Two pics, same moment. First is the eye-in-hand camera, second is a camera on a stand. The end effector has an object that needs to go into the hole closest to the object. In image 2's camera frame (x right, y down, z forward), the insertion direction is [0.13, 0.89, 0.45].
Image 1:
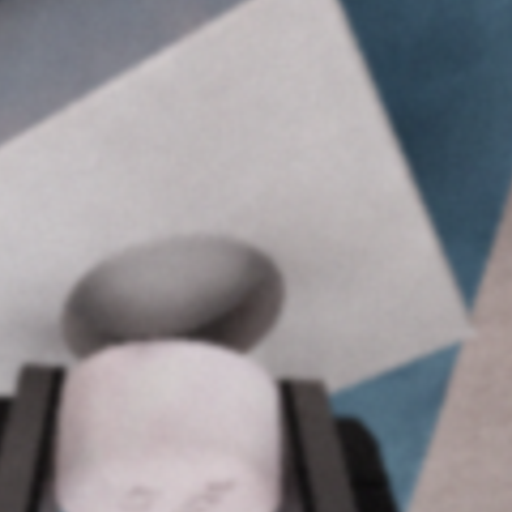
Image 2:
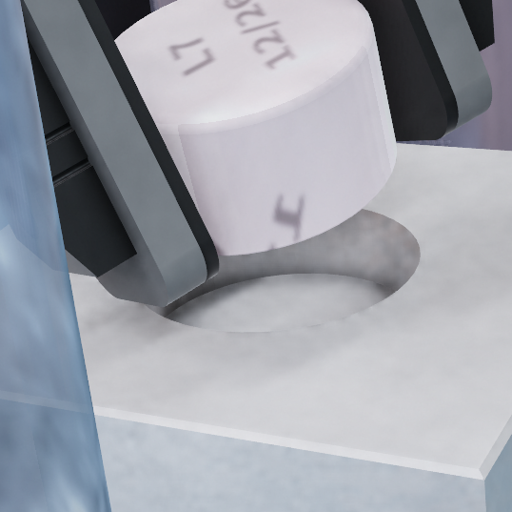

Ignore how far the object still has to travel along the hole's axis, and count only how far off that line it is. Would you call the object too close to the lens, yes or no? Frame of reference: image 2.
Yes
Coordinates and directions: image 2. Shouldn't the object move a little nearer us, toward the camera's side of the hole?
No
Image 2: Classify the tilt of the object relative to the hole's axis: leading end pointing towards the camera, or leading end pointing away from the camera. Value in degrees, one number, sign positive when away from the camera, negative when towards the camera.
10
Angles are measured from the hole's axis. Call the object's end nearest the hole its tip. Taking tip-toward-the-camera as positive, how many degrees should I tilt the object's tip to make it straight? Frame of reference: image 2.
10 degrees
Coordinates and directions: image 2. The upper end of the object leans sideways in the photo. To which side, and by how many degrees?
Left, 6°
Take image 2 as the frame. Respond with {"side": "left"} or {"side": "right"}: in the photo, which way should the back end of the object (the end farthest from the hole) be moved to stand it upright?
{"side": "right"}
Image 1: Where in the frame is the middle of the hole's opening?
(172, 315)
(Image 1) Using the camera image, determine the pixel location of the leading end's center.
(169, 399)
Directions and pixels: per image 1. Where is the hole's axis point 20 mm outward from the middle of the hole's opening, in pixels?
(196, 420)
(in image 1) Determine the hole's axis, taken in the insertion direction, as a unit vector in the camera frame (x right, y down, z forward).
[-0.11, -0.80, 0.59]
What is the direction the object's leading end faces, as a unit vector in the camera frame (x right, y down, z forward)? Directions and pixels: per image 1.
[0.07, -0.85, 0.52]
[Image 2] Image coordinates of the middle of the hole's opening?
(275, 262)
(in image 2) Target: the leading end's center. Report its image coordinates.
(259, 173)
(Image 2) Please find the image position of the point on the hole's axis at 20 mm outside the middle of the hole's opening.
(257, 108)
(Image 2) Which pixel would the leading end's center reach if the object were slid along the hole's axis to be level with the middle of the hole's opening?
(272, 277)
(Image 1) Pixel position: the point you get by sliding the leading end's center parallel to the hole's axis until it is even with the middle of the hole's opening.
(154, 330)
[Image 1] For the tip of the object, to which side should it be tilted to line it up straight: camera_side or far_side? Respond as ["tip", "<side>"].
["tip", "far_side"]
